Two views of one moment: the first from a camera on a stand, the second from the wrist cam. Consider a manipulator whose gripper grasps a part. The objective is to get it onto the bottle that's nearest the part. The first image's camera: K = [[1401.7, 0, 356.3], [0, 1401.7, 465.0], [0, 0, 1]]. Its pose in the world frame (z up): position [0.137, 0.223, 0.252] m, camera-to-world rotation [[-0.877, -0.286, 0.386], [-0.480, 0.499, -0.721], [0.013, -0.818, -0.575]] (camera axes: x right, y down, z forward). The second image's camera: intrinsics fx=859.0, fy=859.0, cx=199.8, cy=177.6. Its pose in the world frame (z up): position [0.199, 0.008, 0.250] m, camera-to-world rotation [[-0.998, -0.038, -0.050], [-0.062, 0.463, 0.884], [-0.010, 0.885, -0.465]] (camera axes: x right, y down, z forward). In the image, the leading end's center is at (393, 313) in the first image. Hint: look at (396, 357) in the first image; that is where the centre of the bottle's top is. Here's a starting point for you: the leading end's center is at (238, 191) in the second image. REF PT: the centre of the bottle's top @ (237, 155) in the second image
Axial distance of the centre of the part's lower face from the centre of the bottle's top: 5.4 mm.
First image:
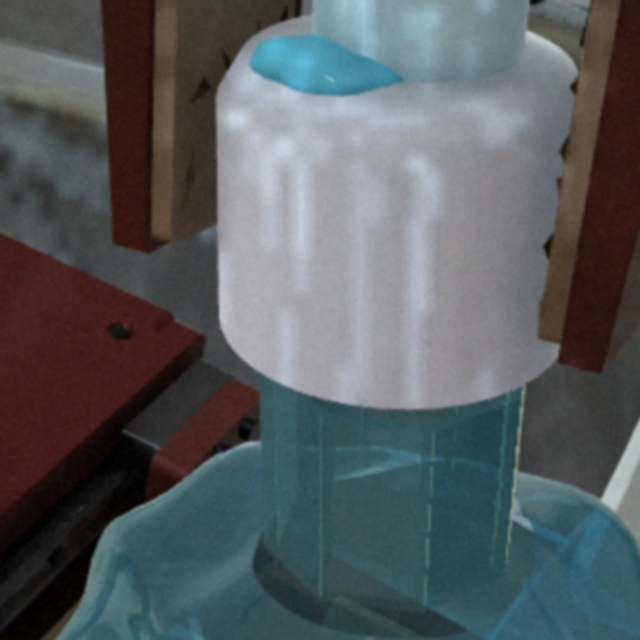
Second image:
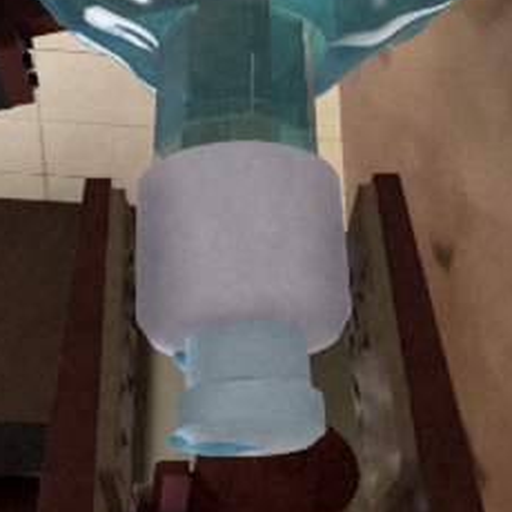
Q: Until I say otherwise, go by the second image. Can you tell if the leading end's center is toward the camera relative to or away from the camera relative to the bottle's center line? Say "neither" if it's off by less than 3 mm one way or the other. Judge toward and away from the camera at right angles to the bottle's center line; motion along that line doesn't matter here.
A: neither
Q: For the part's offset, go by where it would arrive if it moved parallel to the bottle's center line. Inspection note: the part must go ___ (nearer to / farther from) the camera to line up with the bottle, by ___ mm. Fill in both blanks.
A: Nearer to, 2 mm
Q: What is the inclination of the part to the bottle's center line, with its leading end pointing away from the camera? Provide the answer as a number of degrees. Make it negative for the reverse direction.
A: -0.1
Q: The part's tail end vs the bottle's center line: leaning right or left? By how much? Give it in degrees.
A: Right, 1.5 deg
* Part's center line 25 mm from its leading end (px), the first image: (409, 36)
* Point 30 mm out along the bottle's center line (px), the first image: (407, 35)
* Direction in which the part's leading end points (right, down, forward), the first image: [-0.04, 0.81, 0.58]
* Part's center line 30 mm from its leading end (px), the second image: (246, 387)
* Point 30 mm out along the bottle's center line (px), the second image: (239, 345)
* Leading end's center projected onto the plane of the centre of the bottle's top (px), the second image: (237, 160)
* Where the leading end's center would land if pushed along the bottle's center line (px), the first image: (391, 365)
